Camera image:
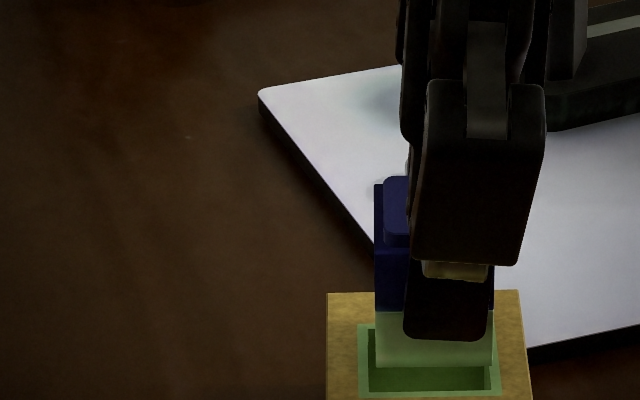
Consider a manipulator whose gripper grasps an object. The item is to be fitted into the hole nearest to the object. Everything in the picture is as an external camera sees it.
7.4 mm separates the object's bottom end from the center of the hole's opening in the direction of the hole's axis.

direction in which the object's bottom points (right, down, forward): [0.03, 0.81, 0.59]
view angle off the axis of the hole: 58.1°

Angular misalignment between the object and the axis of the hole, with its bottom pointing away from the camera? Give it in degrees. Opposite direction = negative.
8.1

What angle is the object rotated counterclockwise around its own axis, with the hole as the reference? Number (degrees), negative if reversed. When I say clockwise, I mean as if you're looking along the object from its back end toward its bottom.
-0.8
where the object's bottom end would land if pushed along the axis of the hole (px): (433, 353)
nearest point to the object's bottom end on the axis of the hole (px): (427, 335)

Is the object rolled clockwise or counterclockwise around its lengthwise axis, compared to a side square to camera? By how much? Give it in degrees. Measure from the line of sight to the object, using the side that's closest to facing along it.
counterclockwise, 1.3°
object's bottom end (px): (432, 330)
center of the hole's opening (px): (427, 358)

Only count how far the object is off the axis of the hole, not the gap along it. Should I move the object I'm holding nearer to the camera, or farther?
I should move it nearer.

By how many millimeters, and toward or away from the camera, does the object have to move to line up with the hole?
3 mm toward the camera.
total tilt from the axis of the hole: 8.1°
